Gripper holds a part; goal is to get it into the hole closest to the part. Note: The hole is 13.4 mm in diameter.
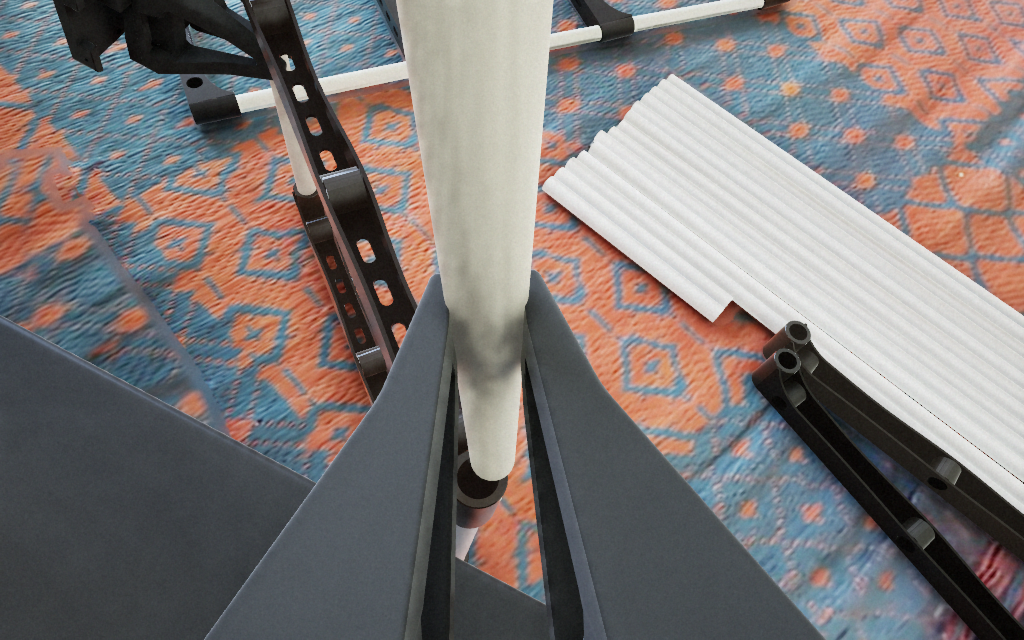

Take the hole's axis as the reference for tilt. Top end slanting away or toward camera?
toward
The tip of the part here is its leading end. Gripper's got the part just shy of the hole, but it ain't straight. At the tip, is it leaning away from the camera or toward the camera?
Away
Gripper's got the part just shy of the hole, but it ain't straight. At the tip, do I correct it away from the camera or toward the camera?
Toward
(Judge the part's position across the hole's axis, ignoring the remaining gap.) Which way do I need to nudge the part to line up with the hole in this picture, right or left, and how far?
Left, 2.5 mm
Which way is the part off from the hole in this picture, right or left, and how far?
Right, 2.5 mm
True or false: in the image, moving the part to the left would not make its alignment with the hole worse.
True
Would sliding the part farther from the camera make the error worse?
Yes
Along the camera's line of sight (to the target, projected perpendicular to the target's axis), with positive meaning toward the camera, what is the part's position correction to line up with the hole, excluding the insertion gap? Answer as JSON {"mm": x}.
{"mm": 2.7}
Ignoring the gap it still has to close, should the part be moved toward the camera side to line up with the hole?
Yes
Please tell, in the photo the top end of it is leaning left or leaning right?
left
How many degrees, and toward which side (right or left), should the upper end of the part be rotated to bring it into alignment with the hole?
5° to the right
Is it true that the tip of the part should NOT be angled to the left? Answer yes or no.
no
